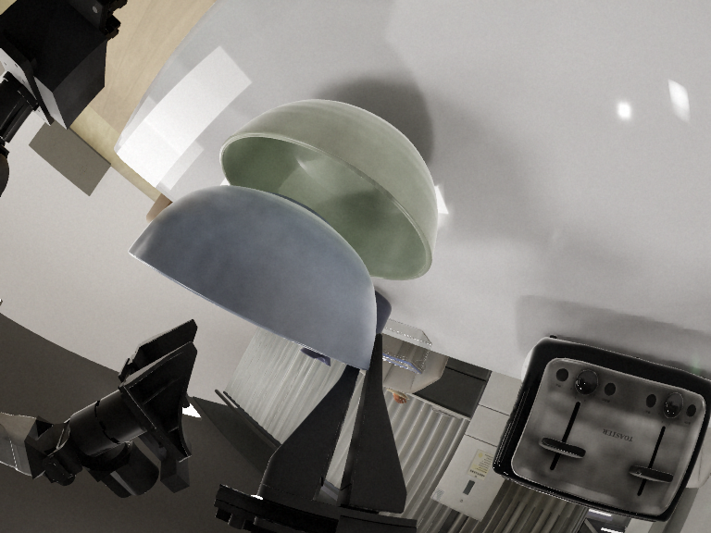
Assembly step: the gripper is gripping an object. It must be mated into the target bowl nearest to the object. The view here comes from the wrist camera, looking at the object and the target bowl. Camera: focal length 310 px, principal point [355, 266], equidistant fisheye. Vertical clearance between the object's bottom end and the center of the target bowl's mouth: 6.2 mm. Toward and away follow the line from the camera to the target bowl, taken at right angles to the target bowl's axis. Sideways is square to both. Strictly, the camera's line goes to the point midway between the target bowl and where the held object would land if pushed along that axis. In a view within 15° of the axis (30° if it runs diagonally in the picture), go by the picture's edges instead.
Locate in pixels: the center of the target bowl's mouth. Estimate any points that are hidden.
[318, 220]

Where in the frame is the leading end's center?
[293, 219]

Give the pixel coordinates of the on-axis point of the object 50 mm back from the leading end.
[250, 302]

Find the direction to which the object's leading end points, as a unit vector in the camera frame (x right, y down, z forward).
[0.39, -0.87, 0.30]

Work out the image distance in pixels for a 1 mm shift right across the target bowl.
1.8

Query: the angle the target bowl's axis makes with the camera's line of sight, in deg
69°

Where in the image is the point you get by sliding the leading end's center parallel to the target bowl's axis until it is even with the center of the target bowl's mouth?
[299, 210]

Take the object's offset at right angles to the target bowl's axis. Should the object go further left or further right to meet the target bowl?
right

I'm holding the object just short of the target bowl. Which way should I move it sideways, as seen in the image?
Right.

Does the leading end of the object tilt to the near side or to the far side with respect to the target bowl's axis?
far side

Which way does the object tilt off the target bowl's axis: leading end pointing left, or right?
left
